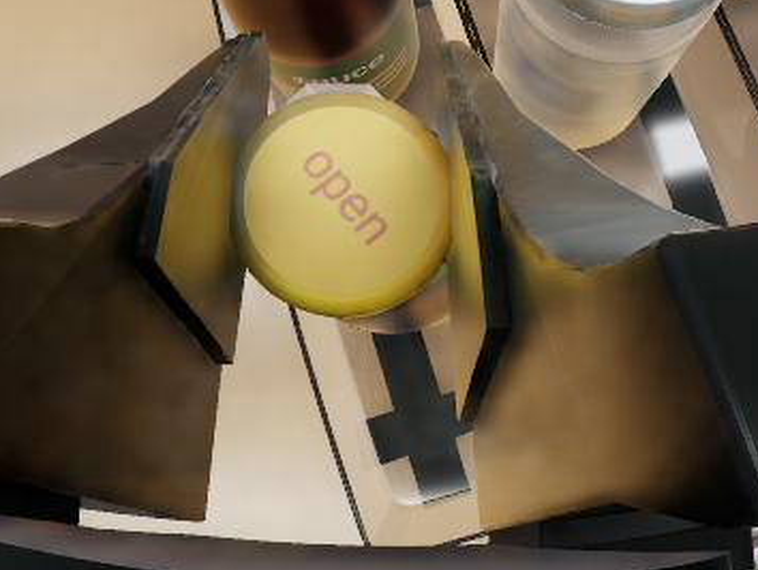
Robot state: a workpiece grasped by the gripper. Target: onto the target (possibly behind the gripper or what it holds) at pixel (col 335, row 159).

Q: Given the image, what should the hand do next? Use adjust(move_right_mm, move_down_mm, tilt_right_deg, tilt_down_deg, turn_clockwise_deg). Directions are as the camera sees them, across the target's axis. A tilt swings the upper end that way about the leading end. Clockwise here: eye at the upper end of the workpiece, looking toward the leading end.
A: adjust(-1.9, -8.7, -5, 1, 0)
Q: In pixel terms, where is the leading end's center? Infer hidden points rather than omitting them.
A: (344, 212)
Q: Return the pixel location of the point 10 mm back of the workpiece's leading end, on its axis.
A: (341, 202)
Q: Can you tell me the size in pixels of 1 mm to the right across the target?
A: 6.3
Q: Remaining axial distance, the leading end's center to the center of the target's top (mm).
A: Unclear from nearly end-on: about 0 to 5 mm. A side view would help.
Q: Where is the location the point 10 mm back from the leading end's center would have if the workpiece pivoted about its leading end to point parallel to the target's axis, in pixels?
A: (335, 203)
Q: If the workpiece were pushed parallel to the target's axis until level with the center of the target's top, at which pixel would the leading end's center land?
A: (346, 214)
